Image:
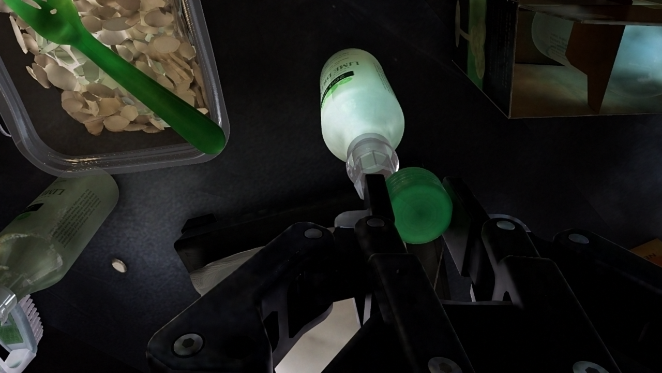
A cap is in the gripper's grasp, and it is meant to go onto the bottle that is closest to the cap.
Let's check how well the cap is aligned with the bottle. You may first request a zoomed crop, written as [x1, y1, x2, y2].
[320, 100, 480, 260]
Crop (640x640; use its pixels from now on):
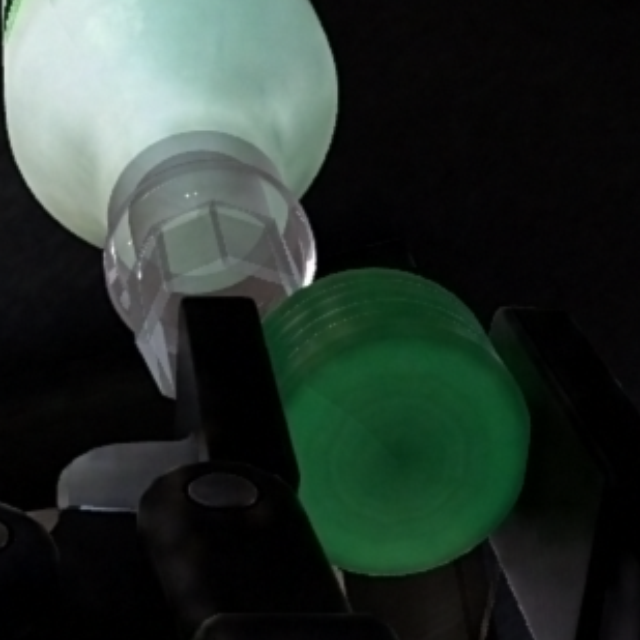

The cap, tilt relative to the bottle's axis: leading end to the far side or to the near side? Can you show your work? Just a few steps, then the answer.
If it were straight, the cap would be seen about 34° from end-on
It's seen about 24° from end-on
Its tail end leans 34 - 24 = 10° to the near side, so its leading end points to the far side
=> Far side

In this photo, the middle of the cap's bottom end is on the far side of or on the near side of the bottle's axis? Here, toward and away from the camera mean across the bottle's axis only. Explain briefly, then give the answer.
Leading end at (361, 383), bottle at (227, 337)
Gap along the axis ≈ 20.4 mm
Pushed straight on, it lands at (326, 285)
Its miss has a component of 21.1 px to the near side
Scale that way ≈ 7.79 px/mm
Offset = 21.1 / 7.79 = 2.7 mm
=> Near side

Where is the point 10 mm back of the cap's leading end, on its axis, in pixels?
(380, 423)

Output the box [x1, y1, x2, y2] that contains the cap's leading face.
[236, 264, 487, 497]

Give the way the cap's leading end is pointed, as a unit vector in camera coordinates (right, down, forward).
[0.00, -0.35, 0.93]

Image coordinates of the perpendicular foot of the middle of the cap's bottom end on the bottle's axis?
(252, 438)

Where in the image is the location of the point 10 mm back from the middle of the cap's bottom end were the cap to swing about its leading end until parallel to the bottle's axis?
(381, 439)
